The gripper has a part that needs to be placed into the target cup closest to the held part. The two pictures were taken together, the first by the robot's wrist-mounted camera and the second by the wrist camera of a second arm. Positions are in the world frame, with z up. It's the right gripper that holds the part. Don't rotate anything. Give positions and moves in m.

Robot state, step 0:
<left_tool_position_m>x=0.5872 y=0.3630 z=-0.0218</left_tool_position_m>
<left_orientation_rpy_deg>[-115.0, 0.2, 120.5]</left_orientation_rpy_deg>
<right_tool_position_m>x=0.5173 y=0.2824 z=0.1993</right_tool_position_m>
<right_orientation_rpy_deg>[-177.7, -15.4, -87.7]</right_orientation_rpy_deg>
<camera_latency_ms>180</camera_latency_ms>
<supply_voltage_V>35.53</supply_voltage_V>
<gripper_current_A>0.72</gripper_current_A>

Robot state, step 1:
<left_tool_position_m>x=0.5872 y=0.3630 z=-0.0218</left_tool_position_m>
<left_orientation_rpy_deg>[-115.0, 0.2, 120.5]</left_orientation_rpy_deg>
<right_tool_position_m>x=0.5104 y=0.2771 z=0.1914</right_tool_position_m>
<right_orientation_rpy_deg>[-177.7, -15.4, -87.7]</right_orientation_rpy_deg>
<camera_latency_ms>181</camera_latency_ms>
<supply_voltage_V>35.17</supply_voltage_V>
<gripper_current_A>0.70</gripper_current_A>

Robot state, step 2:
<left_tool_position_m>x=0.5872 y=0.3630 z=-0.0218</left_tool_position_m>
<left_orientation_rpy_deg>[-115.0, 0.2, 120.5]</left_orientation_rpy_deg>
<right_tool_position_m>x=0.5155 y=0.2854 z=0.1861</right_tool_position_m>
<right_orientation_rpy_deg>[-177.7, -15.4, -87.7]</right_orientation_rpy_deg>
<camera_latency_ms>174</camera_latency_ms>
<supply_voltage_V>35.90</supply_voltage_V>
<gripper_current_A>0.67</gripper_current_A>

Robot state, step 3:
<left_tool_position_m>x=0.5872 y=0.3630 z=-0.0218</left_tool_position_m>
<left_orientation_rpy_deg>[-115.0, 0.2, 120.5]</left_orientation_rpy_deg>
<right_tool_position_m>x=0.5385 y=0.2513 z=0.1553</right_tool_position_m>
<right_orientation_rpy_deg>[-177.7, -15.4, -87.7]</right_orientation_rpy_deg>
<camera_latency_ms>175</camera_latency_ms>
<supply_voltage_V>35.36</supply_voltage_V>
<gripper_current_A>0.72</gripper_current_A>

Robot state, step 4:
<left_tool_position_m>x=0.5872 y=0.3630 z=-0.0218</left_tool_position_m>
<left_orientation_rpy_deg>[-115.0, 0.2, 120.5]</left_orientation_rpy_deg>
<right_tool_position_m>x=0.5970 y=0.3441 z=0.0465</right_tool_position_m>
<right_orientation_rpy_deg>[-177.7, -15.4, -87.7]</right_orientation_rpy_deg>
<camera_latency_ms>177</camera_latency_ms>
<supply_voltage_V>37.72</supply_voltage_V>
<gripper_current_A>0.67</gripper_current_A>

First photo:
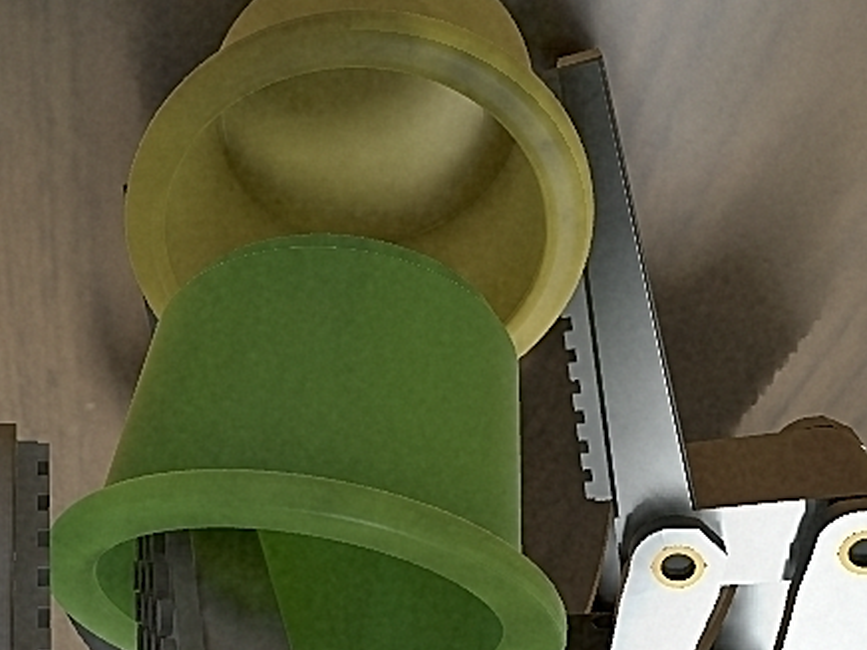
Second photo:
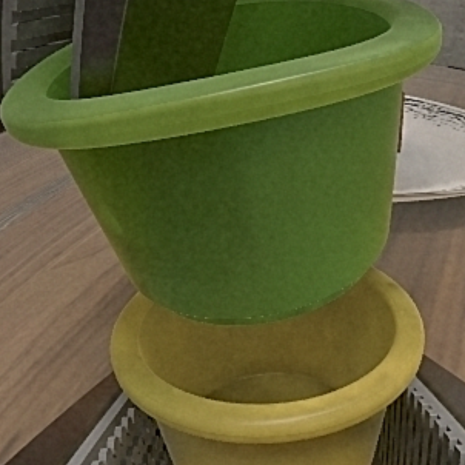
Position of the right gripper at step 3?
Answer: x=0.5385 y=0.2513 z=0.1553

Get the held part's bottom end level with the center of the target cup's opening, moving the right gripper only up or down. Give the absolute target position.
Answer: x=0.5970 y=0.3441 z=0.0318

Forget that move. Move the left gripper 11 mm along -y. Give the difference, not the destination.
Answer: x=0.0000 y=-0.0110 z=0.0000
